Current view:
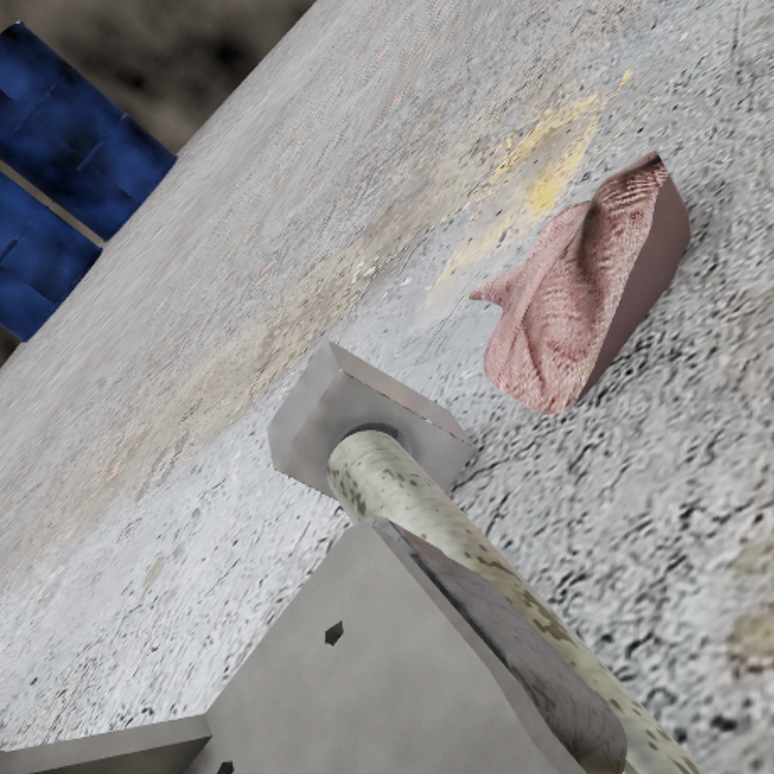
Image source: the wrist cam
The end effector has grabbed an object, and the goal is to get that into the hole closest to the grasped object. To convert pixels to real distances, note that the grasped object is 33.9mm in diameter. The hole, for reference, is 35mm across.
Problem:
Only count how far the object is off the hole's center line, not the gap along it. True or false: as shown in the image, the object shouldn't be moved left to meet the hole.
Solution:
True

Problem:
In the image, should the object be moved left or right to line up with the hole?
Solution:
Right

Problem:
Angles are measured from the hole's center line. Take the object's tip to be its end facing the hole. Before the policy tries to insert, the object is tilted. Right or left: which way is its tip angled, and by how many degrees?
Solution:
Left, 7 degrees

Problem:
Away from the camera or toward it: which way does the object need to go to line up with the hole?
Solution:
away

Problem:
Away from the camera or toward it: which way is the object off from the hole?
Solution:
toward
